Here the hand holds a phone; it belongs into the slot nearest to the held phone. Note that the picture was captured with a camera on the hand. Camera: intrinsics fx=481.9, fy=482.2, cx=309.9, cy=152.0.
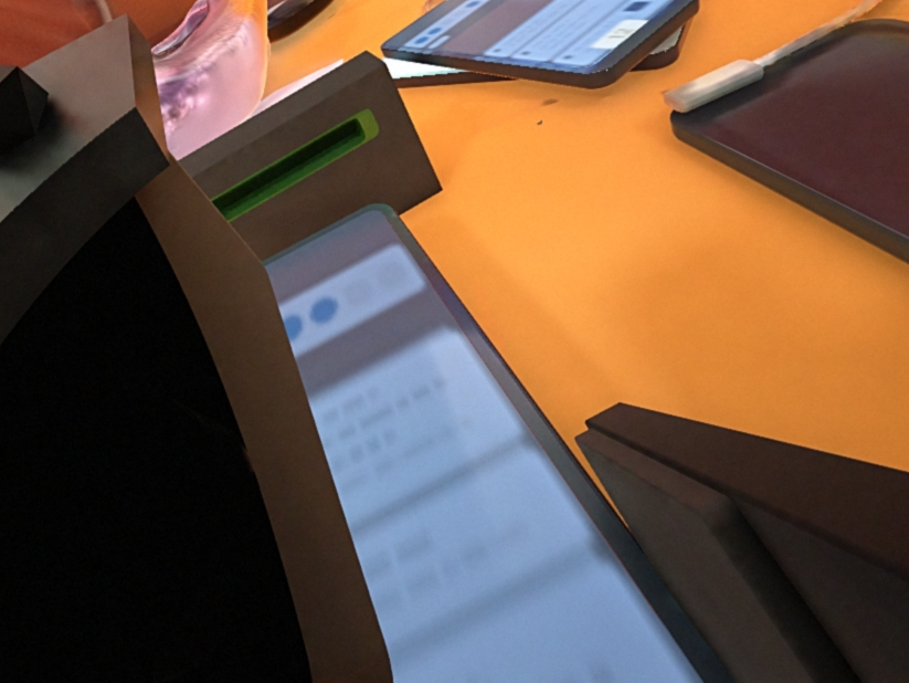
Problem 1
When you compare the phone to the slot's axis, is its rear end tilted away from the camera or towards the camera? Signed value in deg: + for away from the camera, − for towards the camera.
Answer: 0
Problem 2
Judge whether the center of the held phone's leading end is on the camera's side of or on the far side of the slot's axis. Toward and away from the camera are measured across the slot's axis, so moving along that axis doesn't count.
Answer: Far side
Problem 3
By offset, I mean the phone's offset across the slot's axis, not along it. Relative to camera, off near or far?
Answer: Far
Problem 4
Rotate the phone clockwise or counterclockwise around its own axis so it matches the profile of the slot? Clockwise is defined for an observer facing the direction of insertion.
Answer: Counterclockwise
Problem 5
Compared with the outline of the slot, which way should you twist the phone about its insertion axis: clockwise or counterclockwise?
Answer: Twist it counterclockwise.
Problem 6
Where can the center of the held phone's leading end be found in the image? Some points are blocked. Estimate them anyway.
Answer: x=303, y=248
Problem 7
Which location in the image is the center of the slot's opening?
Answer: x=284, y=173
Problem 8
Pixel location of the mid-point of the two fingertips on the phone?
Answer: x=427, y=640
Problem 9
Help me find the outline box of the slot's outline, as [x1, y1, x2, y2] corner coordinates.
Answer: [199, 116, 367, 228]
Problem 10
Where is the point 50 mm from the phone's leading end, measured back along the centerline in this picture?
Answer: x=341, y=359
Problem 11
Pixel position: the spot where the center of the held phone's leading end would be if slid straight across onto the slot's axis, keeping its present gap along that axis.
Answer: x=299, y=210
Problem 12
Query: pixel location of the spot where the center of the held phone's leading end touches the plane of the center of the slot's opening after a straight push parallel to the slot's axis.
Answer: x=288, y=208
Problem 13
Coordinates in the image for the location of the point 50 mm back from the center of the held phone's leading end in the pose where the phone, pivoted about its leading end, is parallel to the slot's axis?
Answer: x=342, y=359
